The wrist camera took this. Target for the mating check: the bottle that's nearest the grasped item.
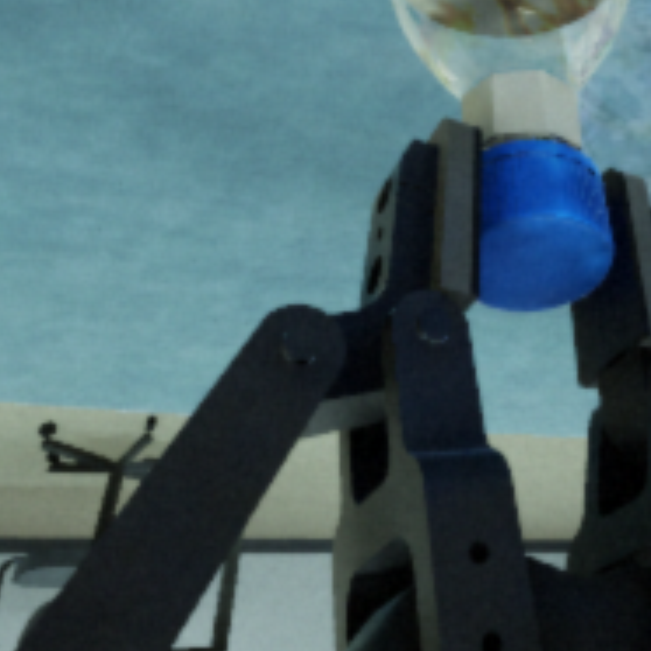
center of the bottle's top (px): [523, 165]
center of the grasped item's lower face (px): [525, 193]
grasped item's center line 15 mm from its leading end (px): [532, 255]
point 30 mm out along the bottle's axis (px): [533, 310]
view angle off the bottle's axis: 58°
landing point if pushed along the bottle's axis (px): [523, 170]
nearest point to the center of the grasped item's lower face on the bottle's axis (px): [525, 188]
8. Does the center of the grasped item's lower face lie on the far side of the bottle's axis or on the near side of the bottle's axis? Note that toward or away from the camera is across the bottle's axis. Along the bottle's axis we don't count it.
far side
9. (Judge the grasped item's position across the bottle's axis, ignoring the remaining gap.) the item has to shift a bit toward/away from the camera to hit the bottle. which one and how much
toward, 2 mm
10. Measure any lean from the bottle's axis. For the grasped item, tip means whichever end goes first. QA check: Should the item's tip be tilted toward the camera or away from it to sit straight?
The tip should be tilted 11° toward the camera.
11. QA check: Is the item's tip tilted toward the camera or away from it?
The tip is tilted 11° away from the camera.
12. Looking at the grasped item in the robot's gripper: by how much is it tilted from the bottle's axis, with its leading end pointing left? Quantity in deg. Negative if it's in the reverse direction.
2
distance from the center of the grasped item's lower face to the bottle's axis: 2 mm
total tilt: 11°
